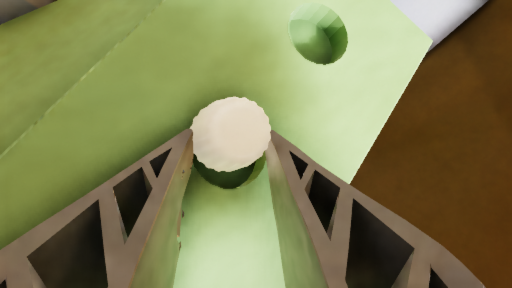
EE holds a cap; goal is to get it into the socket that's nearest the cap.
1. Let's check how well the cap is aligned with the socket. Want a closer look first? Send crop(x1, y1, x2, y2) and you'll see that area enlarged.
crop(140, 50, 330, 240)
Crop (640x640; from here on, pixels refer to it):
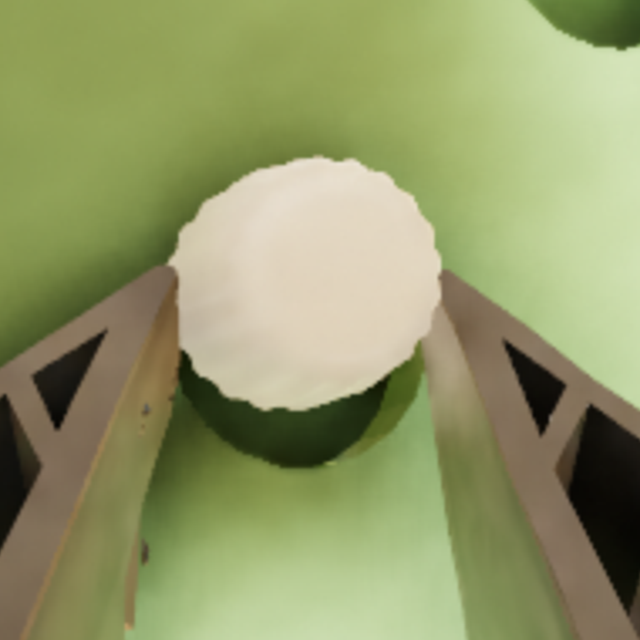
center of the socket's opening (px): (303, 335)
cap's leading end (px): (284, 292)
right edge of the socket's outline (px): (428, 342)
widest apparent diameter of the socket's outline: 264 px
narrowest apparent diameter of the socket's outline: 251 px
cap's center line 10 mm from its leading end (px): (323, 276)
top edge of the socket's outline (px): (305, 207)
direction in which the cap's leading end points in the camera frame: [-0.31, 0.07, 0.95]
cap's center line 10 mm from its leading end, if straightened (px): (322, 256)
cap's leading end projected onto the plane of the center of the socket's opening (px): (280, 296)
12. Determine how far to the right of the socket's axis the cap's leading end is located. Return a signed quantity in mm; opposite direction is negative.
-2
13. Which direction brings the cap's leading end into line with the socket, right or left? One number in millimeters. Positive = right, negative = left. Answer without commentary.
2
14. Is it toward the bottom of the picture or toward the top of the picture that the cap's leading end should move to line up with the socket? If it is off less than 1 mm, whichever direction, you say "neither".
down
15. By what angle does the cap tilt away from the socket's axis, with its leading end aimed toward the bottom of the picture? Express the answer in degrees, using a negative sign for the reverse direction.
-6
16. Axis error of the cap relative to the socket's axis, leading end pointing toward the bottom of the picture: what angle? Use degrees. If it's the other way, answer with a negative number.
-6
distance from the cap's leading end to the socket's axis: 3 mm
